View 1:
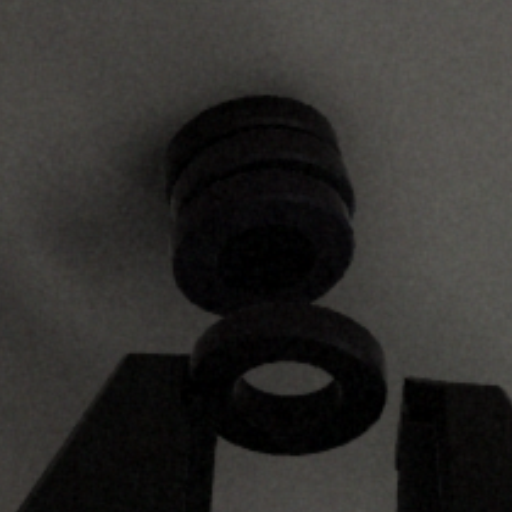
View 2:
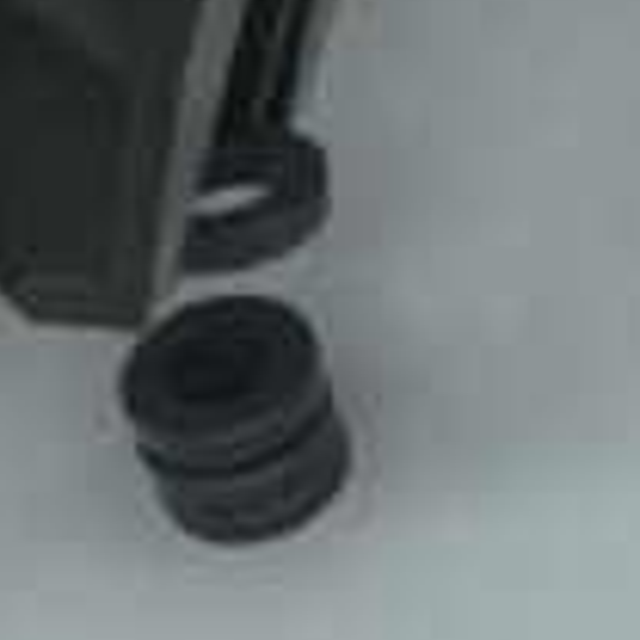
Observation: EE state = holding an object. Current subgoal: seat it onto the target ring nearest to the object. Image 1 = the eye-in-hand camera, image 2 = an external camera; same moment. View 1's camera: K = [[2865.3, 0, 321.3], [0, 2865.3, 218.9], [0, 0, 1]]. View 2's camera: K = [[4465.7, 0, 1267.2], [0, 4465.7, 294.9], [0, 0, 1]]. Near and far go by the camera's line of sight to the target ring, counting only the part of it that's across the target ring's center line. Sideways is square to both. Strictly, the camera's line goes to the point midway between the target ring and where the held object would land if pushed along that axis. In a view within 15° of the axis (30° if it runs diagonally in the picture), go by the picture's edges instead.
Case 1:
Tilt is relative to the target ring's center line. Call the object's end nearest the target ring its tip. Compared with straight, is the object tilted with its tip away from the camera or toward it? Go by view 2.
It's tilted with its tip toward the camera.

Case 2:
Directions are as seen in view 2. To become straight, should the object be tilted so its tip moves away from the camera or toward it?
It should be tilted so its tip moves away from the camera.

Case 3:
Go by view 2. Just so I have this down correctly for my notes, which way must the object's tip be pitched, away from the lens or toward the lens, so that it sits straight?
Away

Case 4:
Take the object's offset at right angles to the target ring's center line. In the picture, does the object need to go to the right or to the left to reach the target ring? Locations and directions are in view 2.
It needs to go to the left.

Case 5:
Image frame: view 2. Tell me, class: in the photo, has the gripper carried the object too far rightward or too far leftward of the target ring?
It has carried it too far rightward.

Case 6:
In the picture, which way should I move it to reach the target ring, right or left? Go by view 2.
left

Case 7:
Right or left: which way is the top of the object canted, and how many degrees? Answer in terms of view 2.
Right, 5 degrees
